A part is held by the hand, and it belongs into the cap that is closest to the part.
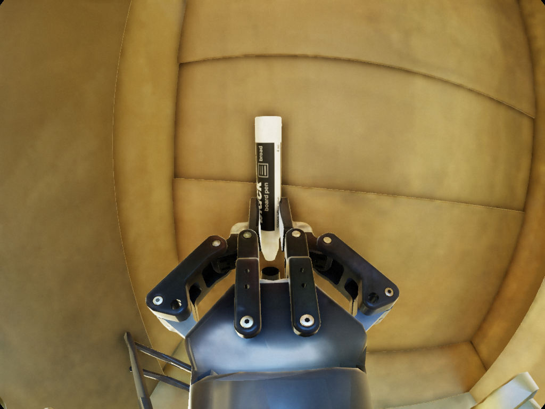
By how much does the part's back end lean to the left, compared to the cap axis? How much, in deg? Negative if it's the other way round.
1.0

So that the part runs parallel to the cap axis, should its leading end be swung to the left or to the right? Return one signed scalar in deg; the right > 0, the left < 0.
-1.0

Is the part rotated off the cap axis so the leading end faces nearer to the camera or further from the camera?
further

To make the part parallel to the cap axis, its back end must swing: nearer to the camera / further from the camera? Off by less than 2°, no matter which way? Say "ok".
further

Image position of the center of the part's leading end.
[269, 258]

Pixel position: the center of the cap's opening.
[270, 271]

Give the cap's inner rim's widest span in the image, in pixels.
18

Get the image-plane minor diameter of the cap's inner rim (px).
9

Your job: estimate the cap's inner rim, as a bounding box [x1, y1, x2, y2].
[261, 267, 279, 276]

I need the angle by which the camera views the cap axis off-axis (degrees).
58.6

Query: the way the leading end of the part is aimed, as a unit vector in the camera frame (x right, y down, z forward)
[0.01, 0.95, 0.31]

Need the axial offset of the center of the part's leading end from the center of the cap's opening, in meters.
0.0114

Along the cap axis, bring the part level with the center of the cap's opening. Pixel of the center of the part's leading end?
[269, 270]

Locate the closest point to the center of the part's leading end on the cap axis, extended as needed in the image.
[270, 259]

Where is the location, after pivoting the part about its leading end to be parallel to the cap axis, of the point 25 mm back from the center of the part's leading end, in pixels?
[270, 230]
